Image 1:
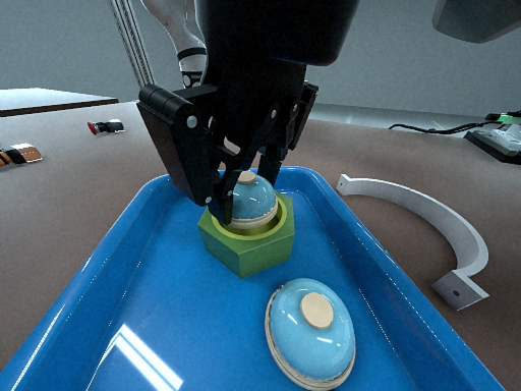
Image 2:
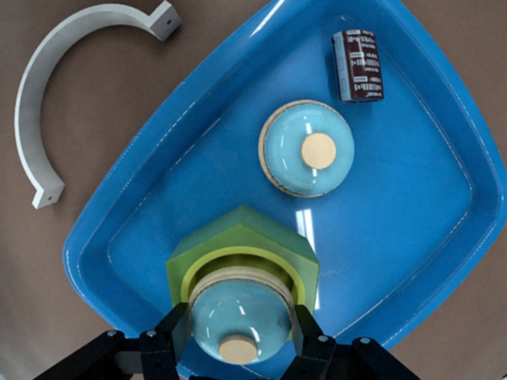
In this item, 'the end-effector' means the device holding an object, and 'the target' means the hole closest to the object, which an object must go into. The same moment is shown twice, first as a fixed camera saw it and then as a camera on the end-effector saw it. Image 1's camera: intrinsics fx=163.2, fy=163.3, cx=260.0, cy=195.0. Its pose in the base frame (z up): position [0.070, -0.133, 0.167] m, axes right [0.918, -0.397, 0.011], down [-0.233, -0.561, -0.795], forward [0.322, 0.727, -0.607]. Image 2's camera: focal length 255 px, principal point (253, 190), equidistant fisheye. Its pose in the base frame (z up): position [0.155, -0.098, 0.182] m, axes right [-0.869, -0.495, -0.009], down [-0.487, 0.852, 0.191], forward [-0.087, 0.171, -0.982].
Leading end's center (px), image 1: (246, 206)
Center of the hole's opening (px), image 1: (249, 209)
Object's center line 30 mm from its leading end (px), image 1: (245, 183)
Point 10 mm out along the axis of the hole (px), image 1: (249, 202)
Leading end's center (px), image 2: (241, 309)
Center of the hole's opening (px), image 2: (242, 302)
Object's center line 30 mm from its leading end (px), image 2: (238, 341)
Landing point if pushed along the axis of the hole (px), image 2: (241, 308)
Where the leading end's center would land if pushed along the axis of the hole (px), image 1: (246, 207)
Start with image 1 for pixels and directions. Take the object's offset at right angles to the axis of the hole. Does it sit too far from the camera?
Yes.
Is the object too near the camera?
No
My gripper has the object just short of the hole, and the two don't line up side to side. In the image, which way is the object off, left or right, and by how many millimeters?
Left, 3.0 mm
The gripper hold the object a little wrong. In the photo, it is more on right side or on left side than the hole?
Left side
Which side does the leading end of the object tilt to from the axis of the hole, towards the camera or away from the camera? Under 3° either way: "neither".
neither
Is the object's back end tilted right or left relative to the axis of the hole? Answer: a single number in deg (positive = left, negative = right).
0
